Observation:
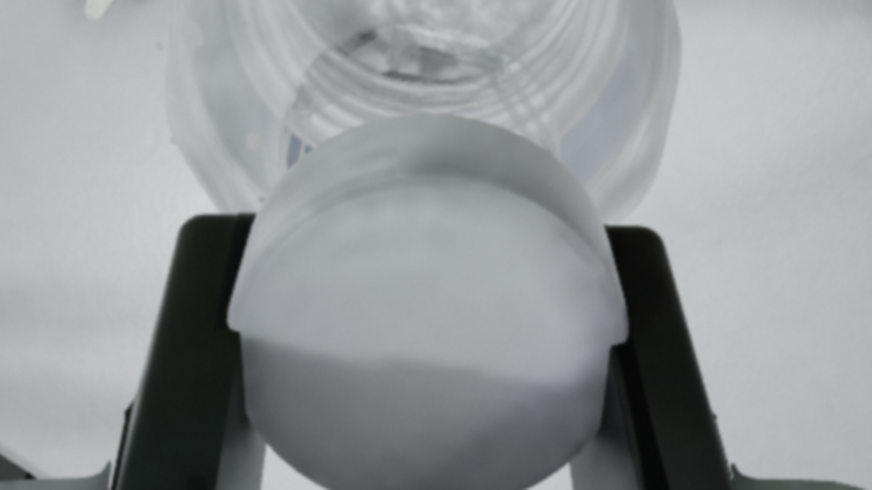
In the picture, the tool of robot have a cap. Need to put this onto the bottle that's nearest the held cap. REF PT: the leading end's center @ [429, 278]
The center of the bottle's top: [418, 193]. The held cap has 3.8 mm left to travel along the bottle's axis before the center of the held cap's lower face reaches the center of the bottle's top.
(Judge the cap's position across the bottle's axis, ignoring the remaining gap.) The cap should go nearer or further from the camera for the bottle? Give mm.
Nearer, 6 mm.
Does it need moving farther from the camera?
No.
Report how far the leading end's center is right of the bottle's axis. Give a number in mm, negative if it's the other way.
+1
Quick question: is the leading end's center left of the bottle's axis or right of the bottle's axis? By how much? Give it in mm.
1 mm right
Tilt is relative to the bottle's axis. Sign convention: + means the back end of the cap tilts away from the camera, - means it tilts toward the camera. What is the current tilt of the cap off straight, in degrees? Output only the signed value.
+6.9
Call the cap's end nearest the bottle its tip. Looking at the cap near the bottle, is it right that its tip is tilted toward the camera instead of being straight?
Yes
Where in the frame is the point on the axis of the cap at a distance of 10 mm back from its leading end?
[428, 344]
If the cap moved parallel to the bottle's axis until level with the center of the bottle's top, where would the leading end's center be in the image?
[429, 260]
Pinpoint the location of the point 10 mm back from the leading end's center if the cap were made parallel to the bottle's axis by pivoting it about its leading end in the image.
[427, 329]
